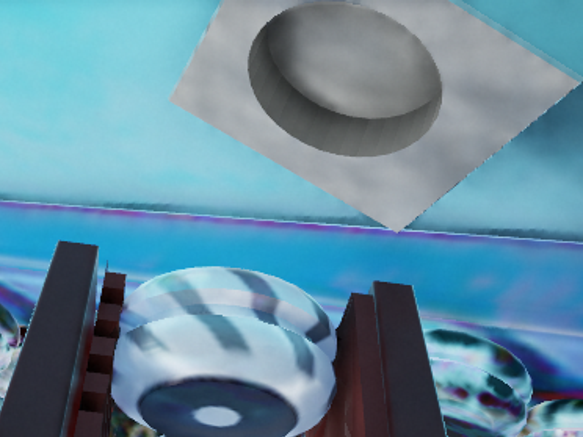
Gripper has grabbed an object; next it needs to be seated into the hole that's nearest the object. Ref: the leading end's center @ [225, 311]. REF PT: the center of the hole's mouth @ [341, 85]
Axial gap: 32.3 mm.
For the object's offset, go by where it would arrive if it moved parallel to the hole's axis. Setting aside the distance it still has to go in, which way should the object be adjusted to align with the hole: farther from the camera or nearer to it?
Nearer
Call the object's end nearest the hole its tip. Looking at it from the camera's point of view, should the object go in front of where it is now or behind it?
front
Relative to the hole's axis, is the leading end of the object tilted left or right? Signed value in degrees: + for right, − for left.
-15
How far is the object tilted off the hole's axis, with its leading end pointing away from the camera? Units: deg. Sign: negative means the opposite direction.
3
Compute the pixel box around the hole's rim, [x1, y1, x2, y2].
[248, 1, 442, 156]
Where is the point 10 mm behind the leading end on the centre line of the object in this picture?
[218, 398]
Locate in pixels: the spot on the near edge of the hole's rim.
[374, 9]
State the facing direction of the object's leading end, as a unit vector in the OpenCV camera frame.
[0.09, -0.84, 0.53]
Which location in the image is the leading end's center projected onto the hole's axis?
[254, 303]
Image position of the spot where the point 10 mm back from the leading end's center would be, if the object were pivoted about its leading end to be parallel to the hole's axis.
[191, 393]
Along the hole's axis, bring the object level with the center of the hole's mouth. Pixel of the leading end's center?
[314, 98]
